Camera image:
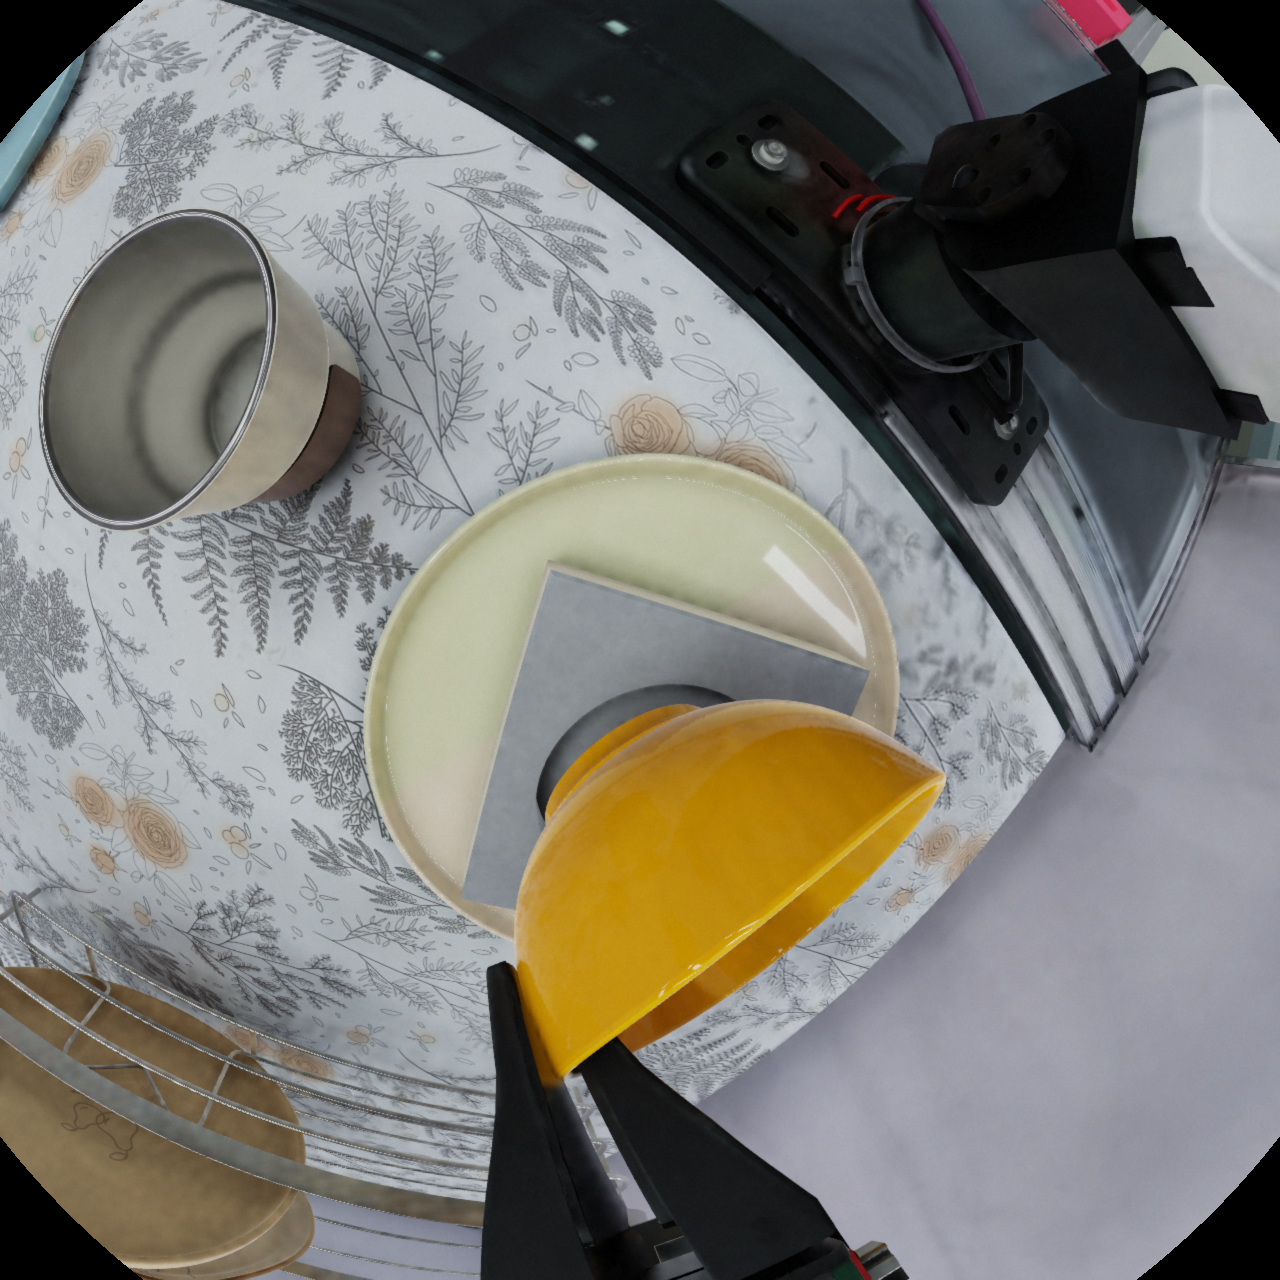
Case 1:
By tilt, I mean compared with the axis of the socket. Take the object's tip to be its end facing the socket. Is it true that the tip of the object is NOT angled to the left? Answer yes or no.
no
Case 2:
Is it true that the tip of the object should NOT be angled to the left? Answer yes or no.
yes
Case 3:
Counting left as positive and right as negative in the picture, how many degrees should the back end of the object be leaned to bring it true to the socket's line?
14°
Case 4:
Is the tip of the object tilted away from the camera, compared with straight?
No
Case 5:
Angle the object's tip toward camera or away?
away
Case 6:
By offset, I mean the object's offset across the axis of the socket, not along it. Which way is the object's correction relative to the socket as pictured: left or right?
Right
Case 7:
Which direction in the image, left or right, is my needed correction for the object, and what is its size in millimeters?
Right, 5.6 mm
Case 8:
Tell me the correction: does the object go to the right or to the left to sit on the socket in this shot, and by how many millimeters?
To the right, 5.6 millimeters
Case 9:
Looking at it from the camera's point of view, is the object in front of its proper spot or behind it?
front
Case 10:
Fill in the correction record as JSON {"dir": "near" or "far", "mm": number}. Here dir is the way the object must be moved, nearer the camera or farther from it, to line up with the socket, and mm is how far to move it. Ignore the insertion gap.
{"dir": "far", "mm": 29.2}
